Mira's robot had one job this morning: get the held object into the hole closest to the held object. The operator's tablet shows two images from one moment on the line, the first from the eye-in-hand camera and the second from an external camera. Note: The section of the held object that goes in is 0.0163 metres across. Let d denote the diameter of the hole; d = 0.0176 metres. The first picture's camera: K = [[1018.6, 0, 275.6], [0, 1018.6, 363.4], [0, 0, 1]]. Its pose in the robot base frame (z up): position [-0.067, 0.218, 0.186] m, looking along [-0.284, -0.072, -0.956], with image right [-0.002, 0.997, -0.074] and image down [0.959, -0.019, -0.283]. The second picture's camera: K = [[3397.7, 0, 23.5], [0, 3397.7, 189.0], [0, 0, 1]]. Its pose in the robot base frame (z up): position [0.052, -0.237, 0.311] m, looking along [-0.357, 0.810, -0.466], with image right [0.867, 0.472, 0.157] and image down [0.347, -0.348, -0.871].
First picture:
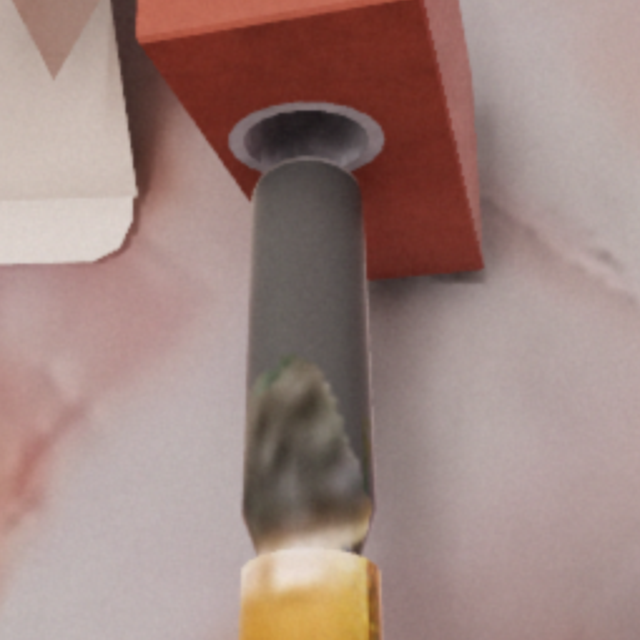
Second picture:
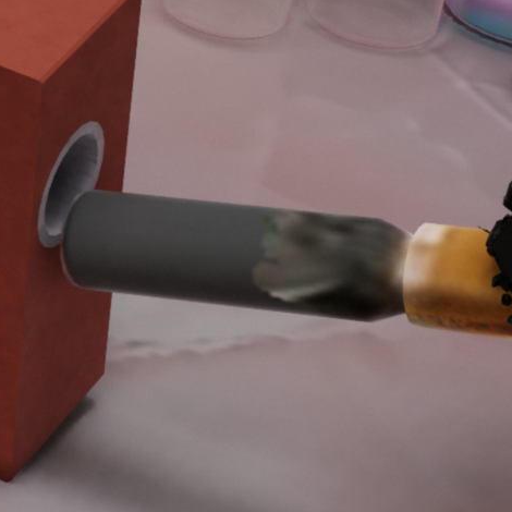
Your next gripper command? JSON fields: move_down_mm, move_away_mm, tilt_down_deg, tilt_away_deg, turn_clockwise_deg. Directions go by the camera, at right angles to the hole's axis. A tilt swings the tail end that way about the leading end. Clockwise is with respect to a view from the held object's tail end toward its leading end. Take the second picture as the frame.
{"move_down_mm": -7.5, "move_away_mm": -4.0, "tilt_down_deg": 14, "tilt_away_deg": 8, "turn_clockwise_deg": 0}
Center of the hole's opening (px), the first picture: (306,142)
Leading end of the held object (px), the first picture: (307,193)
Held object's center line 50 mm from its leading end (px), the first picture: (307,503)
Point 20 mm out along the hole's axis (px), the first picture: (307,275)
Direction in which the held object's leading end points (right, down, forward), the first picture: [0.02, -0.84, 0.54]
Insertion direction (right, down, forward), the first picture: [0.00, -0.96, 0.28]
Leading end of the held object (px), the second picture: (81,238)
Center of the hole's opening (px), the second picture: (71,184)
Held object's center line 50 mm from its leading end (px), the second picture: (367,270)
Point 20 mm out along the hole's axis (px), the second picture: (180,228)
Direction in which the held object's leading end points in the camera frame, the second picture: [-0.88, -0.09, 0.46]
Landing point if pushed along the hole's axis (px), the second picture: (62,230)
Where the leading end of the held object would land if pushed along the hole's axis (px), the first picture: (307,170)
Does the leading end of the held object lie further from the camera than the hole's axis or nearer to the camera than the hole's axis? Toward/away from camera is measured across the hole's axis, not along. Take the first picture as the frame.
Further
